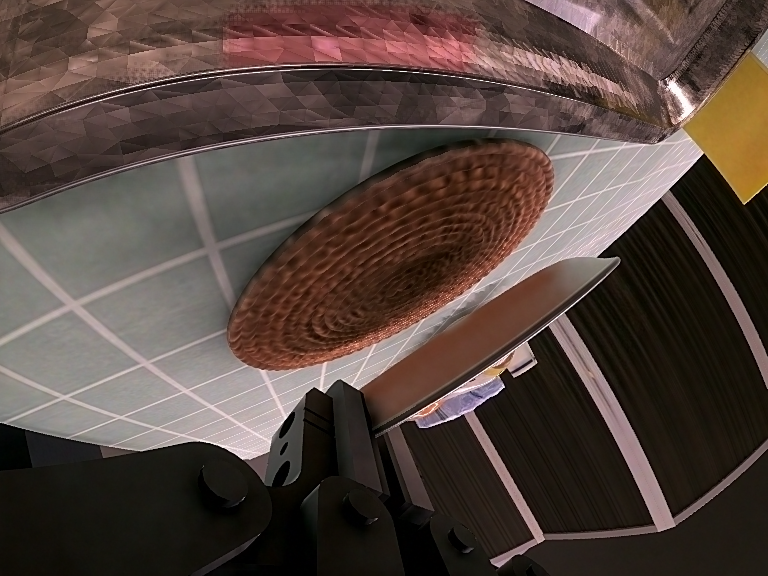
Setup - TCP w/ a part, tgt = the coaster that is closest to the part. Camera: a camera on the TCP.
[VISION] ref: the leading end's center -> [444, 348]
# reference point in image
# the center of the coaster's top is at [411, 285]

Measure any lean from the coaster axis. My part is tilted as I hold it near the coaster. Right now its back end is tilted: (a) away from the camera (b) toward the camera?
a

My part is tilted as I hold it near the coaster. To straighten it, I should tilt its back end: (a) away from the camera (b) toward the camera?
b

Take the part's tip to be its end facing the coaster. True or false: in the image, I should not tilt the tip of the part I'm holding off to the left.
True

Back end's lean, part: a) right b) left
a

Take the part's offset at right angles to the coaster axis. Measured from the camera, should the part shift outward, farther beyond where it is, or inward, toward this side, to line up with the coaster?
Outward
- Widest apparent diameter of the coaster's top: 370 px
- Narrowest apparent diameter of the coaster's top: 135 px
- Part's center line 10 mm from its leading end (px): [459, 370]
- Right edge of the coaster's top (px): [554, 197]
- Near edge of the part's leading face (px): [434, 332]
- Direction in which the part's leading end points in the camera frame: [-0.52, -0.80, 0.31]
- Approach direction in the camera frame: [-0.47, -0.82, 0.33]
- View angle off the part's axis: 86°
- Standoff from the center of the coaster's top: 32 mm
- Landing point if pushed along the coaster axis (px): [402, 278]
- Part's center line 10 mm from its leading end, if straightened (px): [457, 370]
